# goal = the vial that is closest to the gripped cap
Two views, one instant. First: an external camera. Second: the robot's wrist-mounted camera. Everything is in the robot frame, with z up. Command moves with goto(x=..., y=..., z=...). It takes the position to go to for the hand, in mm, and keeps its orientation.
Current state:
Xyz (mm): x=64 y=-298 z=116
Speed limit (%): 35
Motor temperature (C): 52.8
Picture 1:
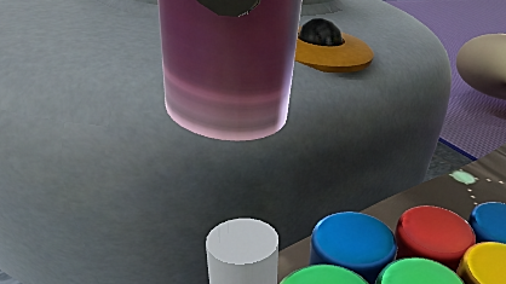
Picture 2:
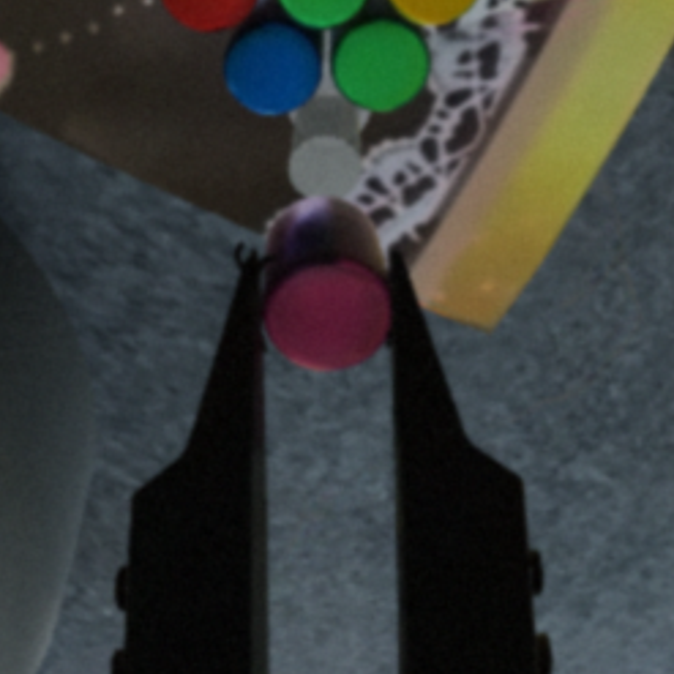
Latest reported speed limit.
35%
